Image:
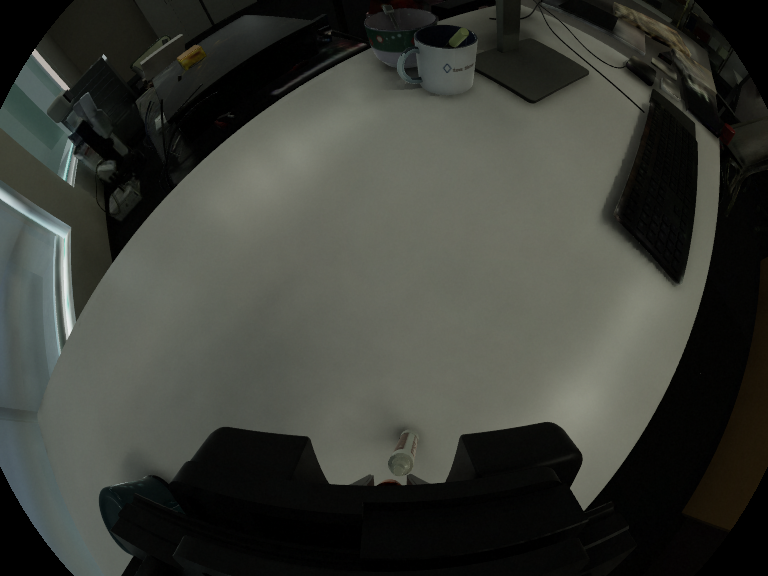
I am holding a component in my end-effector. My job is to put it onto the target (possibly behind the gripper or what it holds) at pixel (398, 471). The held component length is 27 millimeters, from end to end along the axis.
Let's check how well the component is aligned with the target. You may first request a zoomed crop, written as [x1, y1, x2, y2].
[350, 430, 450, 530]
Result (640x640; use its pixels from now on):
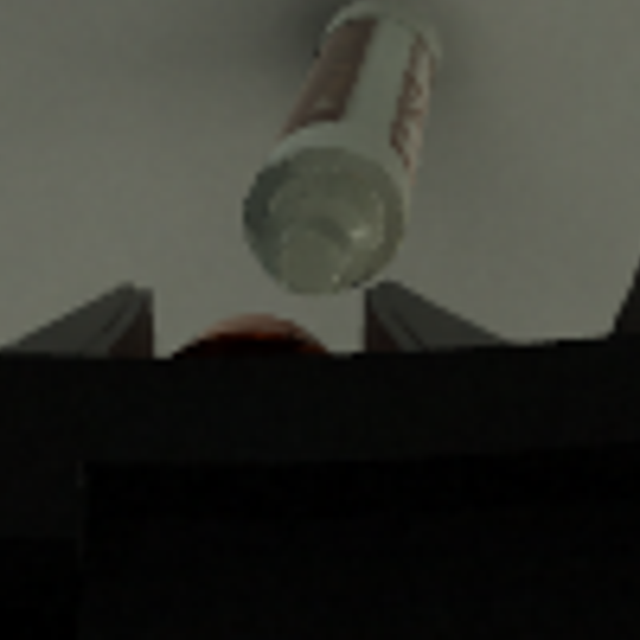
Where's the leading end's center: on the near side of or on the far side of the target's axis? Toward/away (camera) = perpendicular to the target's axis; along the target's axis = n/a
far side
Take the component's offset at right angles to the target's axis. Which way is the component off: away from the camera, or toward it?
away
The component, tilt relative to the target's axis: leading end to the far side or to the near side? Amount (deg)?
Can't tell exactly from this view: probably between 16 degrees to the near side and 16 degrees to the far side. I'd look again from closer, or from another side.
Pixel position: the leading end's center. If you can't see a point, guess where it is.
(258, 392)
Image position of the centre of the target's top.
(309, 264)
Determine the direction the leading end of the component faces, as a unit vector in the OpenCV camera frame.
[0.08, 0.46, 0.88]
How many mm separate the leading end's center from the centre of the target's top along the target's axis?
23 mm
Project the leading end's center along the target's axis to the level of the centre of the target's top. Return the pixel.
(280, 309)
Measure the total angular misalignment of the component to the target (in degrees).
10
